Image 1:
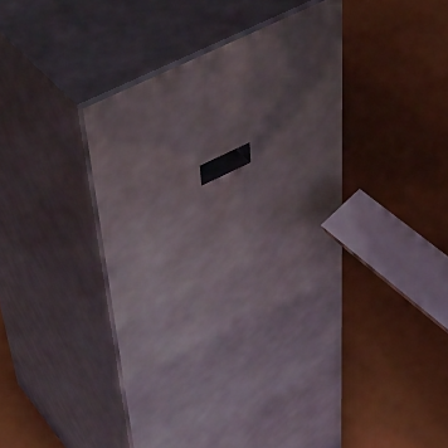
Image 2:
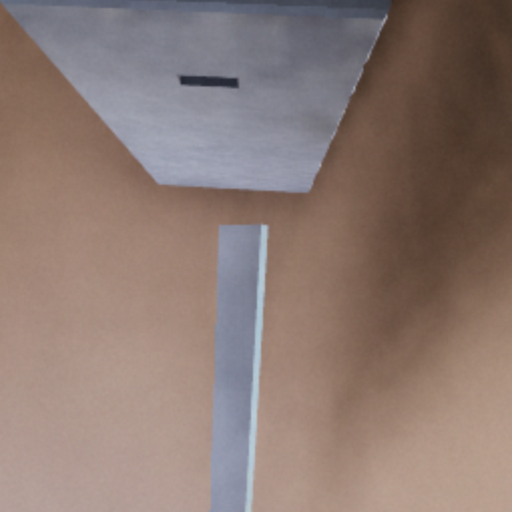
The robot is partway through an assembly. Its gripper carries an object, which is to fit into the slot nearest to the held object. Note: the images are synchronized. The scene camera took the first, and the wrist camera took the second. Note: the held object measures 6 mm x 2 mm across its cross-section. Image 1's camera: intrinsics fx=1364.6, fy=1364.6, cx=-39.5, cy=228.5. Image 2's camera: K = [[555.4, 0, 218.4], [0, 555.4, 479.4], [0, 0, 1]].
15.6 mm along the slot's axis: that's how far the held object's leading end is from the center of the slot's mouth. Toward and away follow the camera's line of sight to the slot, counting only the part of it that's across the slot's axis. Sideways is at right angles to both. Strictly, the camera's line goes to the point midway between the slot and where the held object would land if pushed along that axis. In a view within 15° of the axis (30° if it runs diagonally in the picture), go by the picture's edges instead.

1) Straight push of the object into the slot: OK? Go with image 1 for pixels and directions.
Not yet. Roll the object 25° clockwise, as seen from its back end. Move the object 4.6 mm toward the bottom of the picture and 2.8 mm to the near side. Then guide it straight in.
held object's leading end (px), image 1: (343, 211)
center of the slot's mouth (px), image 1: (225, 164)
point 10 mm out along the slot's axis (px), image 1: (274, 206)
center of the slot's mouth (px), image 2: (208, 81)
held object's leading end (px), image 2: (243, 225)
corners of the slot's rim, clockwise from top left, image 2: (176, 75), (237, 78), (238, 87), (180, 85)
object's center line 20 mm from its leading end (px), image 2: (236, 382)
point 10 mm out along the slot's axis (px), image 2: (204, 175)
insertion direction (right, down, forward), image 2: [0.06, -0.95, -0.31]
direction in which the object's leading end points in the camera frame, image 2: [0.04, -0.95, -0.32]
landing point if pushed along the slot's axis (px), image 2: (253, 83)
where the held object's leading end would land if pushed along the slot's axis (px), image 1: (262, 145)
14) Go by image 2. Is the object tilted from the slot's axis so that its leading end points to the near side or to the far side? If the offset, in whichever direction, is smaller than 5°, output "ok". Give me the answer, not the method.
ok
